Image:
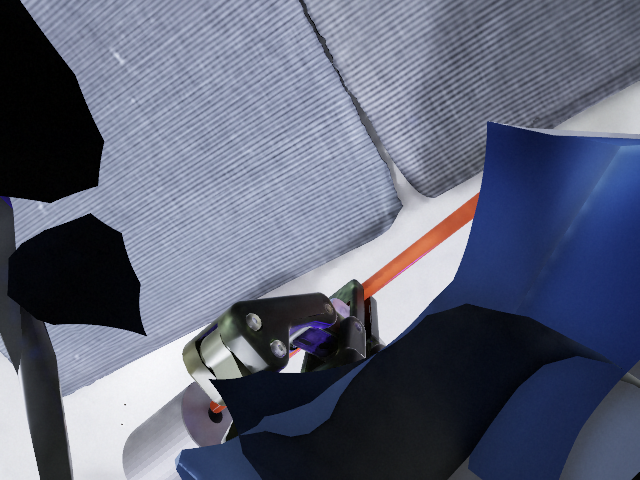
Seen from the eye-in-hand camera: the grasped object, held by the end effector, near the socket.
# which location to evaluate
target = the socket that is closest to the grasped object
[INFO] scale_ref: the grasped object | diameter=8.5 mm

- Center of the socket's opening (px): (215, 414)
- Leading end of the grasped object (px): (215, 406)
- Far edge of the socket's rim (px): (220, 410)
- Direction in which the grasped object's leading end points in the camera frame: [-0.73, 0.62, 0.29]
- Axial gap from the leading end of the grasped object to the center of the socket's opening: 1 mm
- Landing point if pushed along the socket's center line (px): (213, 407)
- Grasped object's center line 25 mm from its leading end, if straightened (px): (241, 386)
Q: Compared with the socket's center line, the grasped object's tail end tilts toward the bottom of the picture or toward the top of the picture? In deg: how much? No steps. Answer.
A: 0°
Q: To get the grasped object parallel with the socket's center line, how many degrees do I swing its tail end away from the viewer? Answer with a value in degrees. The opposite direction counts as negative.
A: 0
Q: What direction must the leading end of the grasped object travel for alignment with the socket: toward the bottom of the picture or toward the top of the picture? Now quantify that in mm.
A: 4 mm down
